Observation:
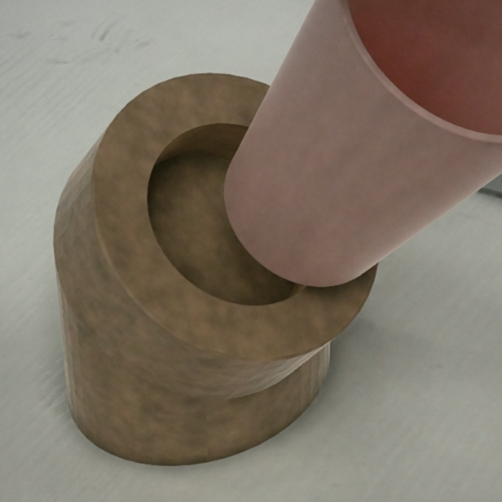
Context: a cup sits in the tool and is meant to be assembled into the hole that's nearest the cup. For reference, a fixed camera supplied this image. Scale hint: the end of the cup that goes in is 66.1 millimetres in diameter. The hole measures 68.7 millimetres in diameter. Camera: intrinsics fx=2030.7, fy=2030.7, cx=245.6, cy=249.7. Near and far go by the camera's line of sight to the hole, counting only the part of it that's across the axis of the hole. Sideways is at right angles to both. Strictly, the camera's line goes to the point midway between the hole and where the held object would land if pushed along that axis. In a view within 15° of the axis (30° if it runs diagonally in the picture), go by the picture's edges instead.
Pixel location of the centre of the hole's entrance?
[239, 212]
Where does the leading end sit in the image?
[302, 210]
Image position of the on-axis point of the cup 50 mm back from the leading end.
[363, 140]
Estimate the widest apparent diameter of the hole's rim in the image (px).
198 px
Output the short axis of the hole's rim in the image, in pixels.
165 px
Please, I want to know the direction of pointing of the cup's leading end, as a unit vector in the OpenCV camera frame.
[-0.37, 0.44, 0.81]
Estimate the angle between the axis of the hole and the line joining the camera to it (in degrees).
33°
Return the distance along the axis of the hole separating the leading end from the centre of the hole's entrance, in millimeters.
4.2 mm
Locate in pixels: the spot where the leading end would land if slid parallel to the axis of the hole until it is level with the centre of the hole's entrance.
[297, 215]
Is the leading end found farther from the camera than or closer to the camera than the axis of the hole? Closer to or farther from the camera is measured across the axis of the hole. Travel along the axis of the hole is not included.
Farther
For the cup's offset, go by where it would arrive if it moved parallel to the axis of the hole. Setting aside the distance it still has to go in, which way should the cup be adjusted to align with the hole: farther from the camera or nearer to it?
Nearer
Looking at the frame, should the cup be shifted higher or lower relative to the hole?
Higher
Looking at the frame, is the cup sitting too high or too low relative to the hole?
Too low
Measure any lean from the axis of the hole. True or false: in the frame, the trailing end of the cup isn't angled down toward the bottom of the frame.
True
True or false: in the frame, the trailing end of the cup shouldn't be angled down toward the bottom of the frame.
False
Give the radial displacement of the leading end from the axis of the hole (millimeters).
22.4 mm
